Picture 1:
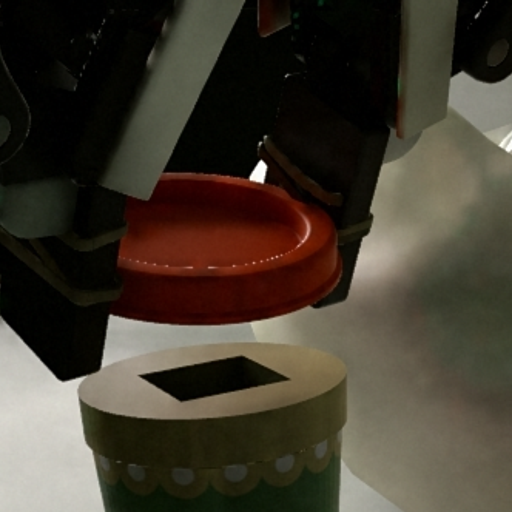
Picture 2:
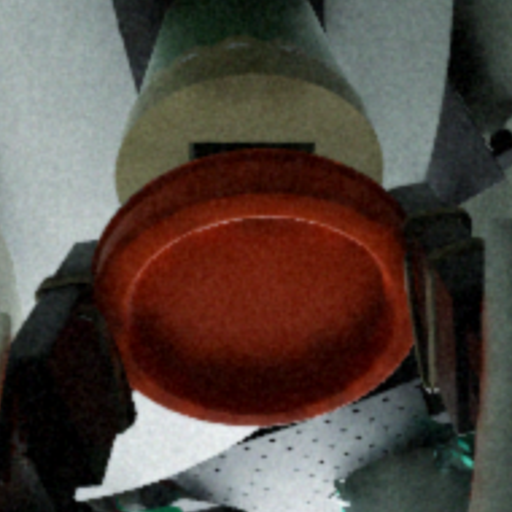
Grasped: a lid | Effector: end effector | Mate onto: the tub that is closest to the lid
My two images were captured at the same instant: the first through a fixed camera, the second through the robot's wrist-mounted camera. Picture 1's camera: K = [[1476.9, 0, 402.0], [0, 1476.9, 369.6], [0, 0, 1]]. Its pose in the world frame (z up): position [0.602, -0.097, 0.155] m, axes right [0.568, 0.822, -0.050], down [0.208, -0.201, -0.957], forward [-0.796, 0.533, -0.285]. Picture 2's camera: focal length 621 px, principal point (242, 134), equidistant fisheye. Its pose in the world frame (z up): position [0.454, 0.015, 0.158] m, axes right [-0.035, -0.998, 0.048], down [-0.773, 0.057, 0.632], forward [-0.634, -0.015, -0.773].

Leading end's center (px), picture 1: (191, 261)
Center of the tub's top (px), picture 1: (213, 376)
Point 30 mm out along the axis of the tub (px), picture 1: (197, 205)
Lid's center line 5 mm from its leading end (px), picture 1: (192, 234)
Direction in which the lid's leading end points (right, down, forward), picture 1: [-0.08, 0.89, 0.45]
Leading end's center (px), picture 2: (258, 296)
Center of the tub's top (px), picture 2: (250, 187)
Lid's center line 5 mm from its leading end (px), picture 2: (260, 318)
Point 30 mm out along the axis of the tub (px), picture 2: (262, 337)
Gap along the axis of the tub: 20 mm
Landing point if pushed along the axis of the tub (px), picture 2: (251, 205)
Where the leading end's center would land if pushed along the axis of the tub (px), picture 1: (201, 371)
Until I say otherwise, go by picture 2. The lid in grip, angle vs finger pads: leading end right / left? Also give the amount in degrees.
0.8° left
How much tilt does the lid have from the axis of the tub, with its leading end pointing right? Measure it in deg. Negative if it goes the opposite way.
0.0
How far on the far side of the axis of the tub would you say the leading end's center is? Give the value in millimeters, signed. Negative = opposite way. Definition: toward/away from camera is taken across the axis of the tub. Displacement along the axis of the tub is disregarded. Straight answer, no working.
4
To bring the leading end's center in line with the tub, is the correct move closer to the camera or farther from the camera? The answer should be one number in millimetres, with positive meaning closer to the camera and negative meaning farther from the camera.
4
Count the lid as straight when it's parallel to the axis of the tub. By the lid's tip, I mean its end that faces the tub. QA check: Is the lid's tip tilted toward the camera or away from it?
The tip is tilted 12.7° away from the camera.
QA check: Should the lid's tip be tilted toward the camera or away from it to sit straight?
The tip should be tilted 12.7° toward the camera.
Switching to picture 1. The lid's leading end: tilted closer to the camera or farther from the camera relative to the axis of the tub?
Farther
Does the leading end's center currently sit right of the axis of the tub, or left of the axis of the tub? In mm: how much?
2 mm left
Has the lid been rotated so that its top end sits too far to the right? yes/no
yes
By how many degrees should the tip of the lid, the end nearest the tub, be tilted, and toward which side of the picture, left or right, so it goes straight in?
5.9° to the right
